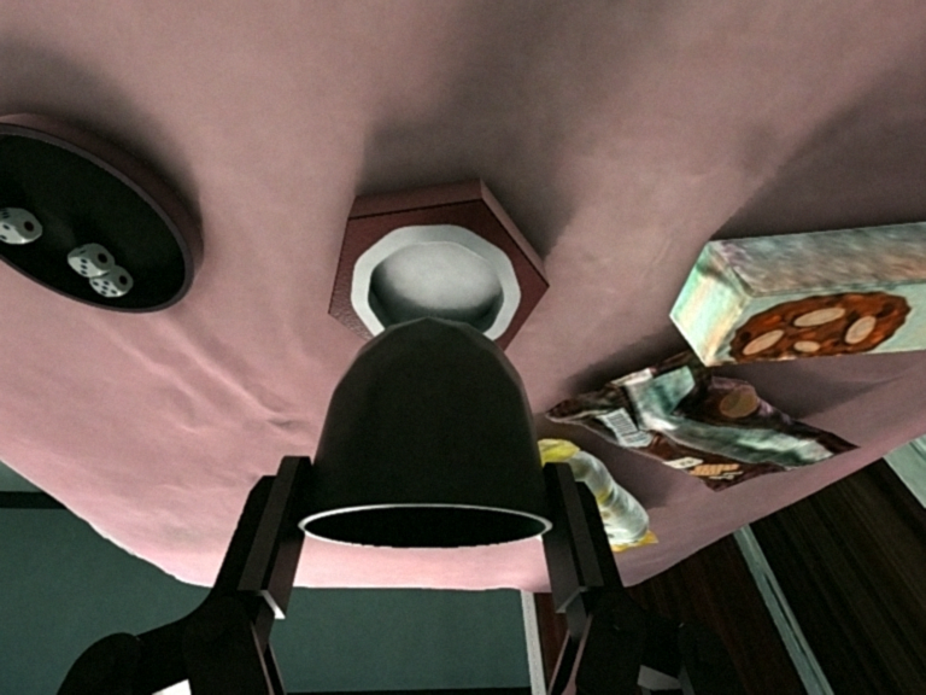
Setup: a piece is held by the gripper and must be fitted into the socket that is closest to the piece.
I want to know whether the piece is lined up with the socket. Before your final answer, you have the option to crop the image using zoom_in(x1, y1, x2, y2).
zoom_in(180, 130, 680, 630)
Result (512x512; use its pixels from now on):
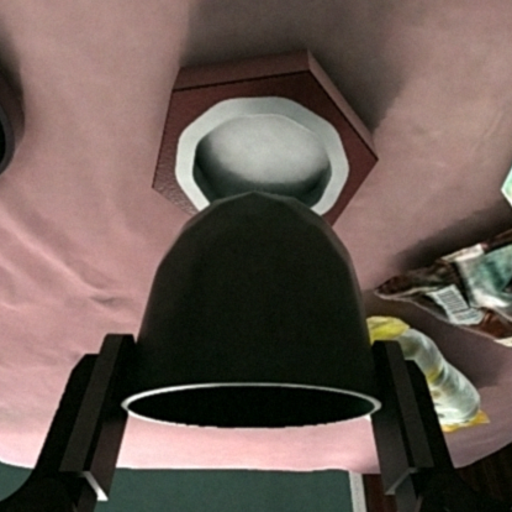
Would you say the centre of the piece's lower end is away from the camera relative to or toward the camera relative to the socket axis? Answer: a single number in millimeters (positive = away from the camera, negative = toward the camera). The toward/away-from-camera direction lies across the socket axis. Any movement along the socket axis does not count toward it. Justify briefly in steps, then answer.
Leading end at (260, 225), socket at (262, 174)
Gap along the axis ≈ 30.6 mm
Pushed straight in, it lands at (262, 177)
Its miss has a component of 2.2 px away from the camera
Scale that way ≈ 1.71 px/mm
Offset = 2.2 / 1.71 = 1.3 mm
So: 1.3
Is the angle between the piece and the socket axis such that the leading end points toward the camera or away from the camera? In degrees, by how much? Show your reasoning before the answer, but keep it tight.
Leading end at (260, 225)
50 mm back along its center line: (255, 351)
If it were straight, that would be at (255, 340)
The difference has a component of 12.6 px away from the camera
At about 1.46 px/mm, that's 12.6 / 1.46 = 8.6 mm
Its rear end leans asin(8.6 / 50) = 10° that way, so its leading end points toward the camera
So: Toward, 10 deg
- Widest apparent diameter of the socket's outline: 139 px
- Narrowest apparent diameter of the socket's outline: 108 px
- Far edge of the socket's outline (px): (260, 223)
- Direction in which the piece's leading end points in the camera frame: [-0.01, -0.83, 0.56]
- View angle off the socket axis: 39 deg
